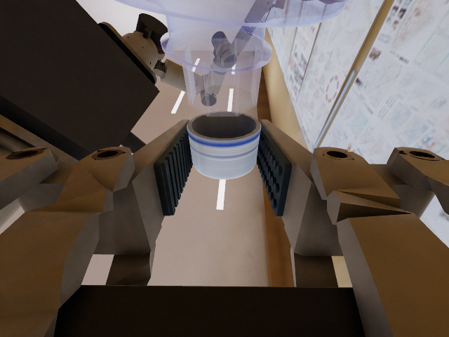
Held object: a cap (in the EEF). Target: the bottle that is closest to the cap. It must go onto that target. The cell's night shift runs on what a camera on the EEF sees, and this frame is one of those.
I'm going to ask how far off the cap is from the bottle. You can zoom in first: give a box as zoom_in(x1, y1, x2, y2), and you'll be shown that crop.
zoom_in(170, 60, 290, 180)
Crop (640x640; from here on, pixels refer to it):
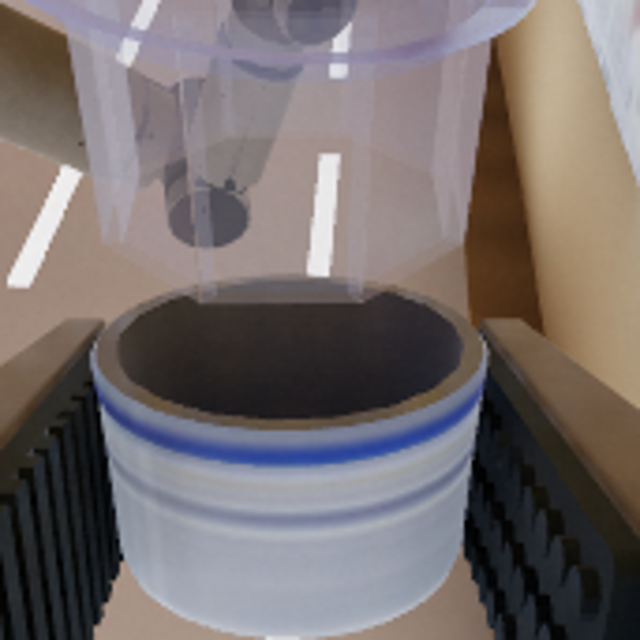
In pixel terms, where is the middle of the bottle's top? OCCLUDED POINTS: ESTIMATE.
x=286, y=206
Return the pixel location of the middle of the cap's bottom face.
x=289, y=340
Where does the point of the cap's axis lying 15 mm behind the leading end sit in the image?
x=290, y=489
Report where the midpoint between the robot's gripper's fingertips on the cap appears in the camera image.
x=292, y=420
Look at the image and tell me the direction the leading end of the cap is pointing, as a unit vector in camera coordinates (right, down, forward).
[-0.01, -0.80, -0.60]
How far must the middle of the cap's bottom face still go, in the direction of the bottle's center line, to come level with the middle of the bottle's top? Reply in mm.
12.0 mm
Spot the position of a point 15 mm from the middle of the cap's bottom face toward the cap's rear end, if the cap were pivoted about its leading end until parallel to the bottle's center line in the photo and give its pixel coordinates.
x=291, y=469
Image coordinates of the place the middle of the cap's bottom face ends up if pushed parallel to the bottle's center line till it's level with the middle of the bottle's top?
x=287, y=207
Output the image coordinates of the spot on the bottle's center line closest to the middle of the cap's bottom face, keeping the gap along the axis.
x=288, y=338
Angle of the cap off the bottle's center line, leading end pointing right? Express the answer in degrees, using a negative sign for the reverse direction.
0
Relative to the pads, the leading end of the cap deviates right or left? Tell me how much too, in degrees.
0 degrees
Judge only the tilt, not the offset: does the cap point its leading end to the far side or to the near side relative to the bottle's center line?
far side
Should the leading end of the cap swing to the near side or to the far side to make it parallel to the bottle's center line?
near side
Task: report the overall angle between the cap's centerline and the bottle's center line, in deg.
12 degrees
